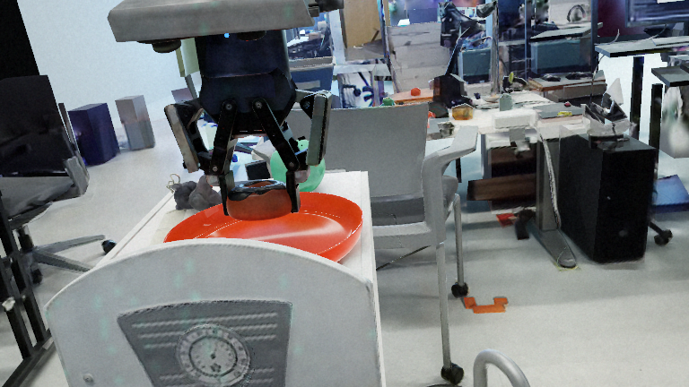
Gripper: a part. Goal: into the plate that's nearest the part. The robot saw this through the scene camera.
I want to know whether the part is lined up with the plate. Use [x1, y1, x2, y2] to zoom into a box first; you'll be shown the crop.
[130, 7, 510, 387]
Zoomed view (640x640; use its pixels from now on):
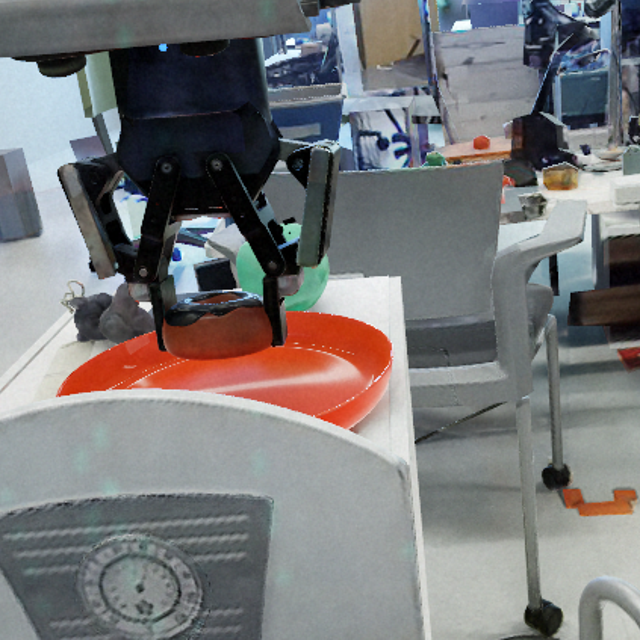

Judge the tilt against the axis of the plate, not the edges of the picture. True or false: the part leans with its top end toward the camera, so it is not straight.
False

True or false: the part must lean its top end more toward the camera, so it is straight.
True

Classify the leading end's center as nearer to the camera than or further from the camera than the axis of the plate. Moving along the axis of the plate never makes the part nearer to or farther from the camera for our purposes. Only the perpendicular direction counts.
Nearer

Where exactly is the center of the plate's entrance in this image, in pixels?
(228, 368)

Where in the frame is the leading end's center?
(223, 349)

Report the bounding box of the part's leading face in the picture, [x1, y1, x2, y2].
[170, 337, 275, 362]

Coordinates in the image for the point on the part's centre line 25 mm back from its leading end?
(218, 303)

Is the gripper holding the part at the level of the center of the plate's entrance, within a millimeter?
No

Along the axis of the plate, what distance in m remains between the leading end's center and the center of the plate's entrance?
0.0149 m

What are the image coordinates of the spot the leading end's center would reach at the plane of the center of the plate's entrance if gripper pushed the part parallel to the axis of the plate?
(227, 374)
